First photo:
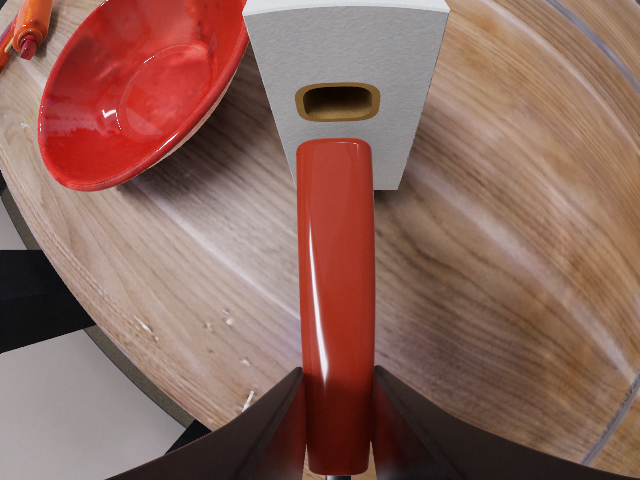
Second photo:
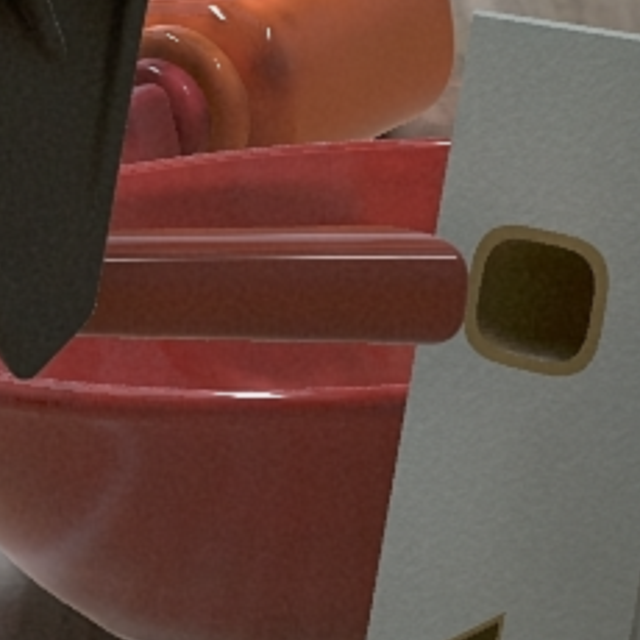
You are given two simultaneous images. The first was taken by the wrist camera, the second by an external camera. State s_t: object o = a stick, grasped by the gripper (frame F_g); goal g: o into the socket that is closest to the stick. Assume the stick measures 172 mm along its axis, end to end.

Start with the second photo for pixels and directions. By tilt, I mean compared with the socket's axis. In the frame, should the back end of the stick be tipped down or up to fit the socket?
up
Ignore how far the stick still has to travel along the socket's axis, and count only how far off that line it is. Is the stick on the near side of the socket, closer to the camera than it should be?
No
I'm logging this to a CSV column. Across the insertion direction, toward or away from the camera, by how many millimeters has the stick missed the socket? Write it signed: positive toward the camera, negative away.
-2
